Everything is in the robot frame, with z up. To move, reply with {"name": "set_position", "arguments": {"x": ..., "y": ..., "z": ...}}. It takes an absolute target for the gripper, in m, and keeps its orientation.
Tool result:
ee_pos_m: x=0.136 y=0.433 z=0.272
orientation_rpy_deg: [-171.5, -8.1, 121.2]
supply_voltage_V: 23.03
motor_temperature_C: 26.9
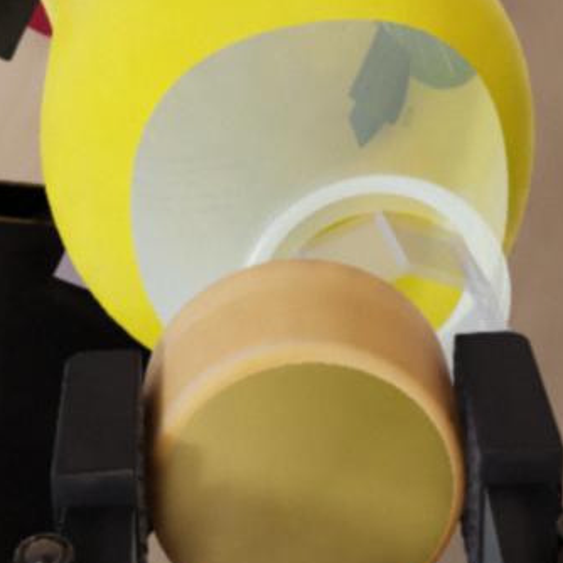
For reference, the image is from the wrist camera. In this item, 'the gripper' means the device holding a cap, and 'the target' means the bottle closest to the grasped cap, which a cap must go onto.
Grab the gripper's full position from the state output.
x=0.136 y=0.433 z=0.272
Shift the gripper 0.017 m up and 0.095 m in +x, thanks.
{"name": "set_position", "arguments": {"x": 0.231, "y": 0.433, "z": 0.289}}
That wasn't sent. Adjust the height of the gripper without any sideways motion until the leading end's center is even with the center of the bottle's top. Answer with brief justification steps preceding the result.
Now at x=0.136 y=0.433 z=0.272
Move by x=0.000 y=0.000 z=-0.004
x: 0.136 + 0.000 = 0.136
y: 0.433 + 0.000 = 0.433
z: 0.272 - 0.004 = 0.268
=> {"name": "set_position", "arguments": {"x": 0.136, "y": 0.433, "z": 0.268}}
